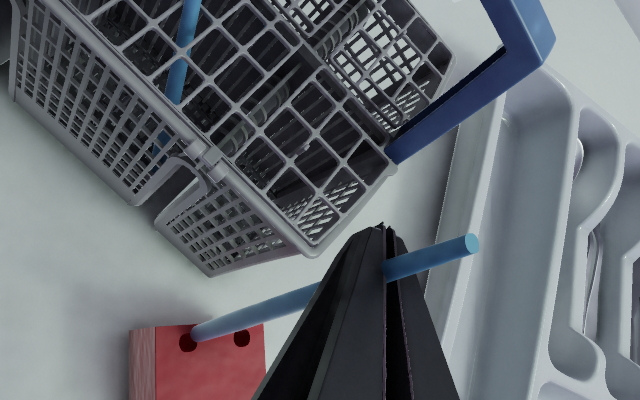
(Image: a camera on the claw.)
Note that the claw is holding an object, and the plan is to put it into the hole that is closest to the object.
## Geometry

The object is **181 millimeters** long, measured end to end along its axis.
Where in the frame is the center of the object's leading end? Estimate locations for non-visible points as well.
x=198, y=333
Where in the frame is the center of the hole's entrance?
x=188, y=342
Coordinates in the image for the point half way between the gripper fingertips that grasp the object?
x=374, y=229
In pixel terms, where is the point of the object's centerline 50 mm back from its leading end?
x=232, y=322
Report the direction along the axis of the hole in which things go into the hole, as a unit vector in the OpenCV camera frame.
[-0.50, 0.23, 0.83]
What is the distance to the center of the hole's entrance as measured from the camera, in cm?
25.9 cm
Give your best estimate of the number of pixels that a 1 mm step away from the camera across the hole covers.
2.2
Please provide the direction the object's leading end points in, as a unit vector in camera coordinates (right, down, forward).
[-0.44, 0.30, 0.85]
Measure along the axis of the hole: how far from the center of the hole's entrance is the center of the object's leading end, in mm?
4.1 mm
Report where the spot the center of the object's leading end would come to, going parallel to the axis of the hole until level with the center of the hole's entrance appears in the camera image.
x=195, y=334
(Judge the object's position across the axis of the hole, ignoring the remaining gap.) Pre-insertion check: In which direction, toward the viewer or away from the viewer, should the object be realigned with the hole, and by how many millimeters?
Toward the viewer, 3.4 mm
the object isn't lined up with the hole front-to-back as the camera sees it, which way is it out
back, away from the camera
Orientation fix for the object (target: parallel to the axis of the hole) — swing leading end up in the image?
Yes
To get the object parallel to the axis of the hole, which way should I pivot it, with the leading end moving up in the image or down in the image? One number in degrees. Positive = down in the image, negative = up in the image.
-3.5
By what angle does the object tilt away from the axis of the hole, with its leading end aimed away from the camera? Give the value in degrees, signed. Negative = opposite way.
3.7
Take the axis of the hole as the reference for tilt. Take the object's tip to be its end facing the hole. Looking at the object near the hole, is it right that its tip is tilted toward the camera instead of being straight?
No
